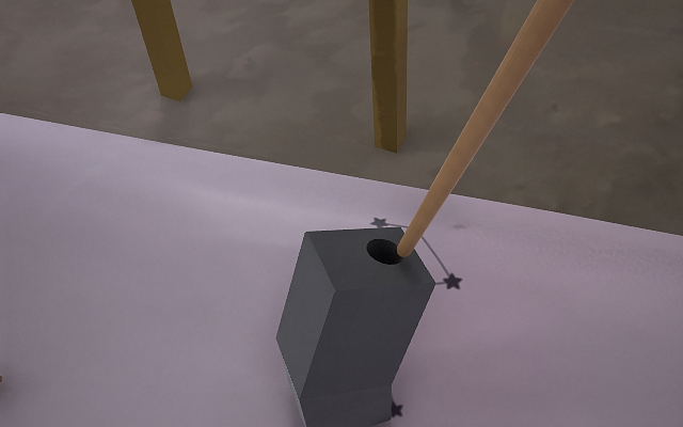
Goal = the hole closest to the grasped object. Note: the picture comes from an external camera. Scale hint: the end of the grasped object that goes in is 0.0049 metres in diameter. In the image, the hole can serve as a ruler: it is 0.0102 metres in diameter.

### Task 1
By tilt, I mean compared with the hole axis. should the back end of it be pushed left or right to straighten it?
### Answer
left
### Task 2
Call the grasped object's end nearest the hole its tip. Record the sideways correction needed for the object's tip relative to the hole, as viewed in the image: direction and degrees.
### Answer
Right, 7°
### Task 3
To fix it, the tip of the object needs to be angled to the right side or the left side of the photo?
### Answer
It needs to be angled to the right side.
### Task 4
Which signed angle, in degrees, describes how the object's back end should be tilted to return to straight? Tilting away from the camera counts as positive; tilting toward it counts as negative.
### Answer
+7°
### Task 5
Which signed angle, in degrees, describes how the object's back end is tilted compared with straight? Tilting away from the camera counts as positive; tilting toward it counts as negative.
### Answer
-7°
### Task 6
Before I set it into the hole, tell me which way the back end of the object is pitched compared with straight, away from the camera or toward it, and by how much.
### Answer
Toward the camera by 7°
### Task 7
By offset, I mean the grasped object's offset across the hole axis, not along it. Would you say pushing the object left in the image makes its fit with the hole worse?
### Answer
No
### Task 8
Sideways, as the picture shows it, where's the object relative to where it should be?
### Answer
Too far right
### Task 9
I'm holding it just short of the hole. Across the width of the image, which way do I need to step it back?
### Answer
To the left.
